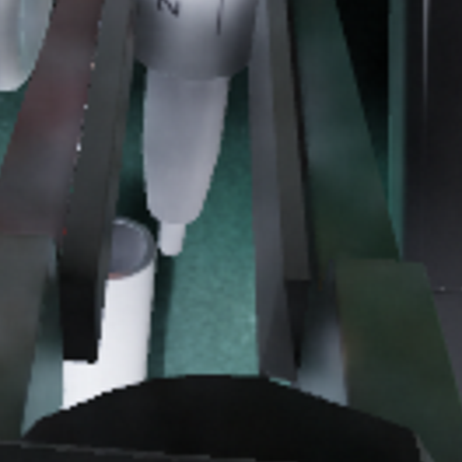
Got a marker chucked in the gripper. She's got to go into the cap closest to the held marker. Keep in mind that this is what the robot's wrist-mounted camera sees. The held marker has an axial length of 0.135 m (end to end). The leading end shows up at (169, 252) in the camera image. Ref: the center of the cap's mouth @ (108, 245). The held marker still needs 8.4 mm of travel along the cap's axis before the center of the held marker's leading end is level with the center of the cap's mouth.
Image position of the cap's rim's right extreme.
(145, 247)
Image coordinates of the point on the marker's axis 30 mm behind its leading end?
(189, 66)
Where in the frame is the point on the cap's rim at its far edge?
(111, 221)
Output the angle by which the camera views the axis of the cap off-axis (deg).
47.6°
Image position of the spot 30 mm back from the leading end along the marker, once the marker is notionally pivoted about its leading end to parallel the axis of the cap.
(184, 67)
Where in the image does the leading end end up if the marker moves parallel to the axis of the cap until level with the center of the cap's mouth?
(166, 297)
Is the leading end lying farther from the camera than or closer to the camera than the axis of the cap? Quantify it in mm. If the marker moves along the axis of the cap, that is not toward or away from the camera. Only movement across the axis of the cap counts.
closer, 10 mm
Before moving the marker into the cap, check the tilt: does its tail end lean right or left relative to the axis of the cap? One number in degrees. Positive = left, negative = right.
-1.0
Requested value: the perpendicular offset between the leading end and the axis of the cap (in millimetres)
13 mm
